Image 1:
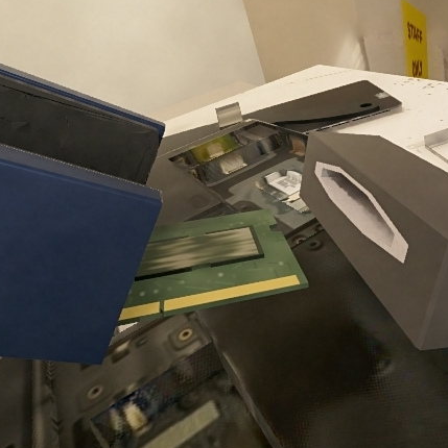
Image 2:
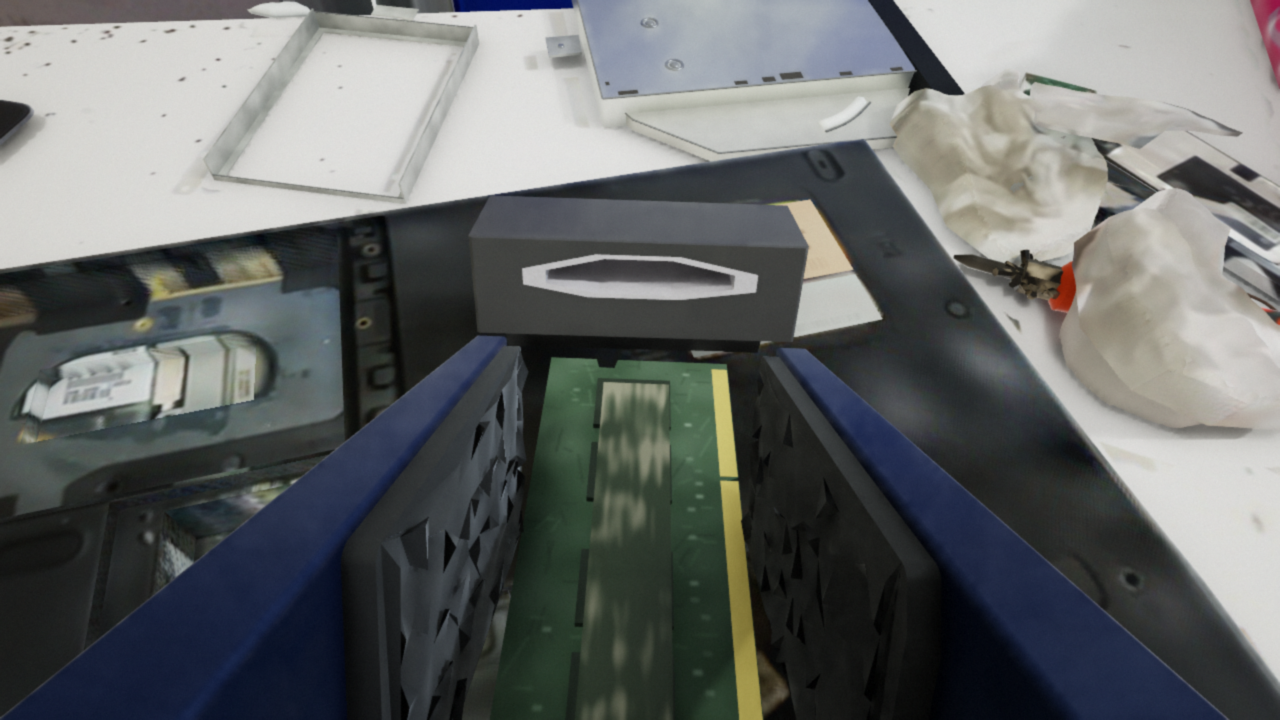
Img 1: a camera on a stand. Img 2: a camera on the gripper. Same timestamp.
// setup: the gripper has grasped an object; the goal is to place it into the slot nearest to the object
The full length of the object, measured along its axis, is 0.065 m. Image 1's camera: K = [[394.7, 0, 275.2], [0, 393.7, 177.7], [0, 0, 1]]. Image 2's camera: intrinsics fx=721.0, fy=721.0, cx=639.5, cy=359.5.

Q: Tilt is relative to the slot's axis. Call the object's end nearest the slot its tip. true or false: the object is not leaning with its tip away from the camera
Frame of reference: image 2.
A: true

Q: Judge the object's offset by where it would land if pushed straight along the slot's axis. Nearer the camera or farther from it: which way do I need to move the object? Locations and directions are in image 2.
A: Nearer the camera.
